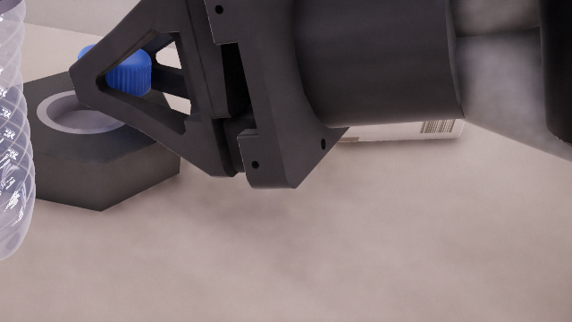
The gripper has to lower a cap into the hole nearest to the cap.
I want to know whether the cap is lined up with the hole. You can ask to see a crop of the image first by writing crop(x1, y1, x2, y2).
crop(0, 0, 220, 220)
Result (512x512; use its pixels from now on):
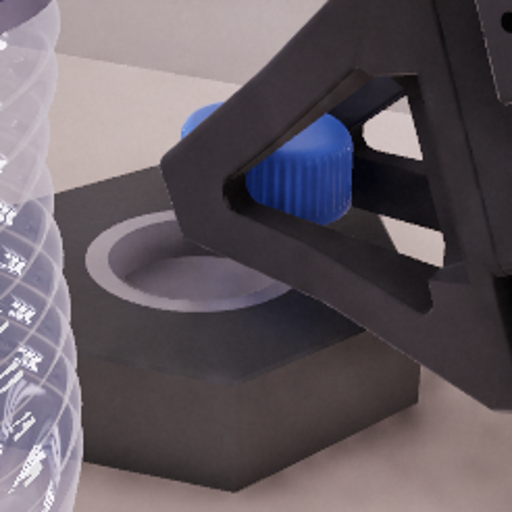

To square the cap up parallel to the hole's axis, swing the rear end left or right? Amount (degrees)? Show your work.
Bottom at (266, 196)
10 mm back along its center line: (268, 143)
If it were straight, that would be at (266, 144)
The difference has a component of 2.0 px right
At about 5.96 px/mm, that's 2.0 / 5.96 = 0.3 mm
Its rear end leans asin(0.3 / 10) = 2° that way, so its bottom points left
Final answer: Left, 2 degrees

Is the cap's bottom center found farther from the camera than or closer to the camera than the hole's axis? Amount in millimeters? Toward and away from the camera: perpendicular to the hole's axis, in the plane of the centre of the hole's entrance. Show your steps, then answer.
Bottom at (266, 196), hole at (199, 257)
Gap along the axis ≈ 10.5 mm
Pushed straight in, it lands at (265, 248)
Its miss has a component of 10.3 px farther from the camera
Scale that way ≈ 2.67 px/mm
Offset = 10.3 / 2.67 = 3.9 mm
Final answer: Farther, 3.9 mm

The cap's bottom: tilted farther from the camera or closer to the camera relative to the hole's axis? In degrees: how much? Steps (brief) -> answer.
If it were straight, the cap would be seen about 64° from end-on
It's seen about 67° from end-on
Its rear end leans 67 - 64 = 3° farther from the camera, so its bottom points closer to the camera
Final answer: Closer, 3 degrees
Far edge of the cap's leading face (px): (264, 164)
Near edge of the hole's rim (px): (198, 300)
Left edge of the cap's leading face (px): (178, 191)
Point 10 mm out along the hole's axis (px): (198, 206)
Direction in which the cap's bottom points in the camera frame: [-0.17, 0.86, 0.48]
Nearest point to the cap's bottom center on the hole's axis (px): (198, 204)
